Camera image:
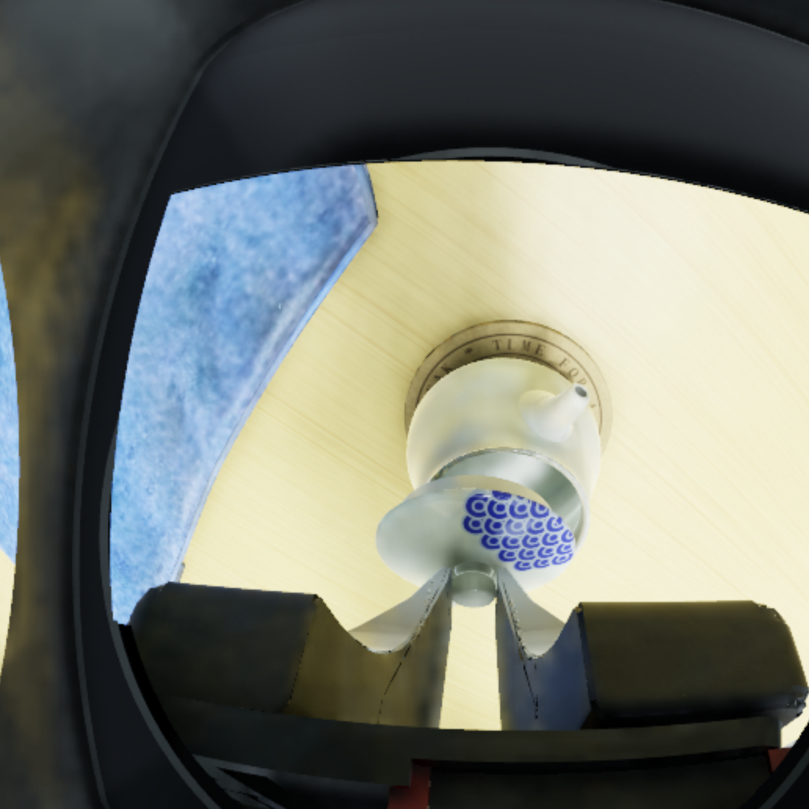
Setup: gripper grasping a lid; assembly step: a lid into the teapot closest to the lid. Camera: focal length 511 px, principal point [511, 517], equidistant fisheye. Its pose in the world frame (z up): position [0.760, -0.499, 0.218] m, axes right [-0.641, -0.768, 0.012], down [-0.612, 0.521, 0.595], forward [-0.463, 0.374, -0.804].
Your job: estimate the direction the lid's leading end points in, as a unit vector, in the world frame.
[0.23, -0.21, -0.95]
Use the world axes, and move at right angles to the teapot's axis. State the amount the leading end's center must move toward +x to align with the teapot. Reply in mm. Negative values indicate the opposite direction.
-13
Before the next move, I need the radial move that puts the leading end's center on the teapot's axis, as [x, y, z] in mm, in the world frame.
[-13.3, -0.7, 0.0]
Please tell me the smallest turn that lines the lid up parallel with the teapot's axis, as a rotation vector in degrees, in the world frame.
[12, 14, 0]
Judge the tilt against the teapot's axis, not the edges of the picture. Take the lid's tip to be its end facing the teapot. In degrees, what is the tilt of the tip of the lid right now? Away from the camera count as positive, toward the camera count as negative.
-18°
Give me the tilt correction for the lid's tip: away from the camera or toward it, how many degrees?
Away from the camera, 18°
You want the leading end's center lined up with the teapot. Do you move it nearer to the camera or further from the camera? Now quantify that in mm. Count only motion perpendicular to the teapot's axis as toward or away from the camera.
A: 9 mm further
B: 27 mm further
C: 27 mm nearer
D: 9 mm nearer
A
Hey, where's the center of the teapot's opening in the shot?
[503, 524]
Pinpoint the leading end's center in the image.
[476, 522]
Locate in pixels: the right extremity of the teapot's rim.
[584, 527]
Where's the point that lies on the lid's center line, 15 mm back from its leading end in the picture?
[474, 562]
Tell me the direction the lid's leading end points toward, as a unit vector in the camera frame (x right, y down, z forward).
[0.00, -0.82, 0.58]
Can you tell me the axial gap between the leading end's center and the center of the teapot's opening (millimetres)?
12
